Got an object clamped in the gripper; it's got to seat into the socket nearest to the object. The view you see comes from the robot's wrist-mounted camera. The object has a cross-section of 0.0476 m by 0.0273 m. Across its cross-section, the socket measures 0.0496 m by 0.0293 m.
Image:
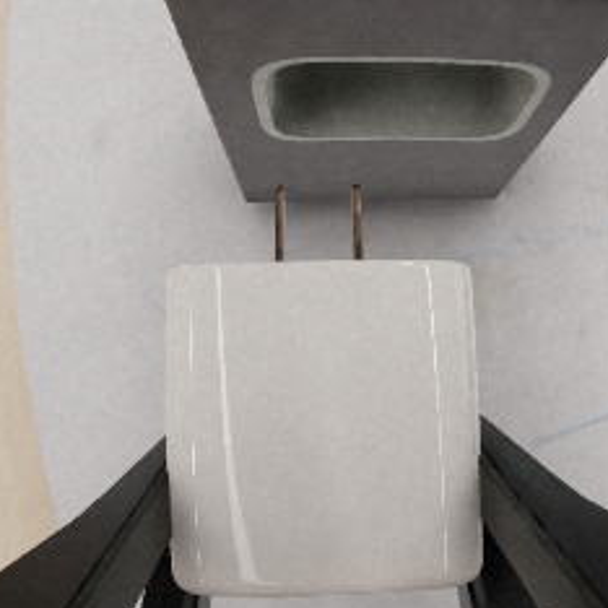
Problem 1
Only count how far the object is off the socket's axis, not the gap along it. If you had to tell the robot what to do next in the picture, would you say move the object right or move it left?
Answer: I'd say move it right.
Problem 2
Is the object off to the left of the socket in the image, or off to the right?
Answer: It's off to the left.
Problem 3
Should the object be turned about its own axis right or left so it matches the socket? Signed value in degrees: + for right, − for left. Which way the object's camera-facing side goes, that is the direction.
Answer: -2
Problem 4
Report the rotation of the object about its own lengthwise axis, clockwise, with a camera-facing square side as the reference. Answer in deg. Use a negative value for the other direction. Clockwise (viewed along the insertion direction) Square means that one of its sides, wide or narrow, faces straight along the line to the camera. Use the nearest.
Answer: 1
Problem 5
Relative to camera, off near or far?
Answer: Near
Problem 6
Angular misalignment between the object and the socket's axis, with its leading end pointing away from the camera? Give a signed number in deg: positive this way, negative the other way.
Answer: 1
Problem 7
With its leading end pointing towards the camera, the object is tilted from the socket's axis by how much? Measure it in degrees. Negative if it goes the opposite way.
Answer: -1
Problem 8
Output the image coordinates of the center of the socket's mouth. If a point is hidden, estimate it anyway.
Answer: [399, 103]
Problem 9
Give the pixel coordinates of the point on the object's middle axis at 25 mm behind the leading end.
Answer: [320, 329]
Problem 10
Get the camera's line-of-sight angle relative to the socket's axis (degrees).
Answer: 61
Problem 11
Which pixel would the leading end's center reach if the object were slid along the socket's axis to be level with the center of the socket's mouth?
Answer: [316, 97]
